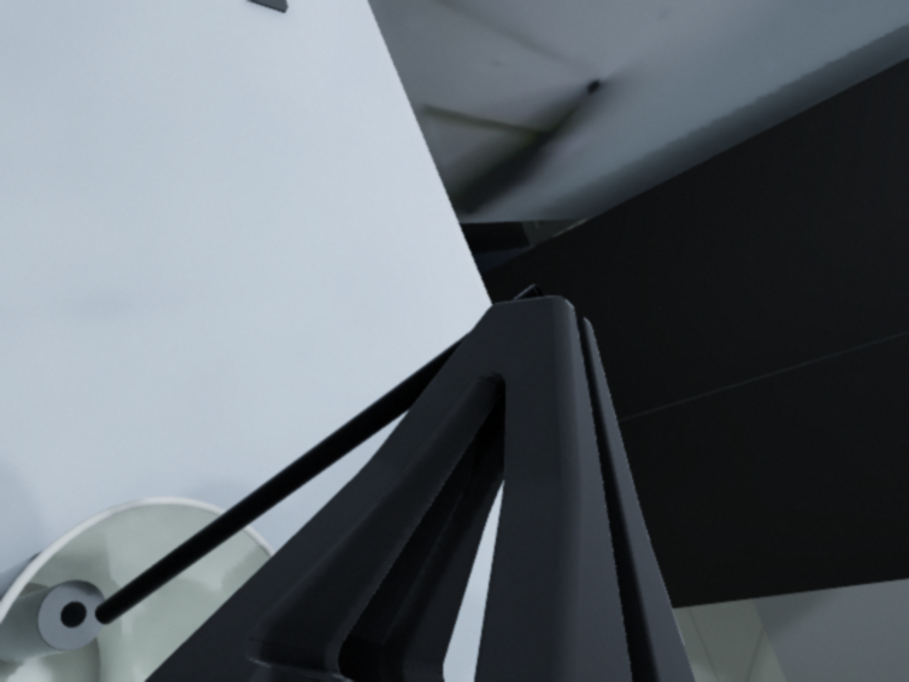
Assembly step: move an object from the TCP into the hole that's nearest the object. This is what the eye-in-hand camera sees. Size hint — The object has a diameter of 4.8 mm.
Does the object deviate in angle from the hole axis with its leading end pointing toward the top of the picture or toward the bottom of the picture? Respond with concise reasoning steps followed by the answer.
Leading end at [105, 613]
50 mm back along its center line: [259, 502]
If it were straight, that would be at [237, 581]
The difference has a component of 74.1 px toward the top of the picture
At about 5.49 px/mm, that's 74.1 / 5.49 = 13.5 mm
Its tail end leans asin(13.5 / 50) = 16° that way, so its leading end points toward the bottom of the picture
=> down
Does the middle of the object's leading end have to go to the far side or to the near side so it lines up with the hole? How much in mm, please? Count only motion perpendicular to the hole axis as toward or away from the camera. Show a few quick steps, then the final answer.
Leading end at [105, 613], hole at [73, 614]
Gap along the axis ≈ 28.9 mm
Pushed straight in, it lands at [49, 627]
Its miss has a component of 25.3 px to the near side
Scale that way ≈ 4.47 px/mm
Offset = 25.3 / 4.47 = 5.7 mm
=> 5.7 mm to the far side
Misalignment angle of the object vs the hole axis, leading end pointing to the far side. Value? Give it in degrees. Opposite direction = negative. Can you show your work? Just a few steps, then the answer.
Leading end at [105, 613]
50 mm back along its center line: [259, 502]
If it were straight, that would be at [237, 581]
The difference has a component of 43.0 px to the far side
At about 4.64 px/mm, that's 43.0 / 4.64 = 9.3 mm
Its tail end leans asin(9.3 / 50) = 11° that way, so its leading end points to the near side
=> -11
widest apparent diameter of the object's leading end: 22 px
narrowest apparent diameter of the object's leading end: 20 px
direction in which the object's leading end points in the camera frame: [-0.76, 0.56, 0.31]
